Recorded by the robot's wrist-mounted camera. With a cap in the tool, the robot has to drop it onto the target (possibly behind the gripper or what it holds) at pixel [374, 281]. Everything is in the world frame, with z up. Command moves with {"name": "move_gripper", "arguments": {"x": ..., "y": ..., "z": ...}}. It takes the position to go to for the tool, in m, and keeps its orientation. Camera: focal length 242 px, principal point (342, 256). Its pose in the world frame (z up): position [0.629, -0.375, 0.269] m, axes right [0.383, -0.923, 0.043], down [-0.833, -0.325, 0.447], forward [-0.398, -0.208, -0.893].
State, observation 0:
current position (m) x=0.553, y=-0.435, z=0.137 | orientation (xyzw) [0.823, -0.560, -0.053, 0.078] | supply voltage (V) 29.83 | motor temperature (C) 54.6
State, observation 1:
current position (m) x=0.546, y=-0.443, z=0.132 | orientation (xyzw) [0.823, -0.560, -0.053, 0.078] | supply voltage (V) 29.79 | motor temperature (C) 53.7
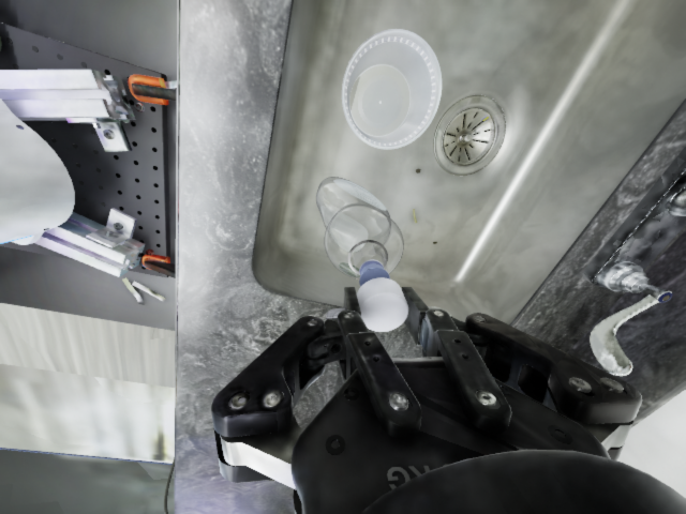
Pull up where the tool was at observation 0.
x=0.553, y=-0.435, z=0.137
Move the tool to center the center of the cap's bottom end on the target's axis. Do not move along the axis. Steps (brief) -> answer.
Now at x=0.546, y=-0.443, z=0.132
Move by x=0.010, y=0.008, z=0.000
x: 0.546 + 0.010 = 0.556
y: -0.443 + 0.008 = -0.435
z: 0.132 + 0.000 = 0.132
Answer: {"name": "move_gripper", "arguments": {"x": 0.556, "y": -0.435, "z": 0.132}}
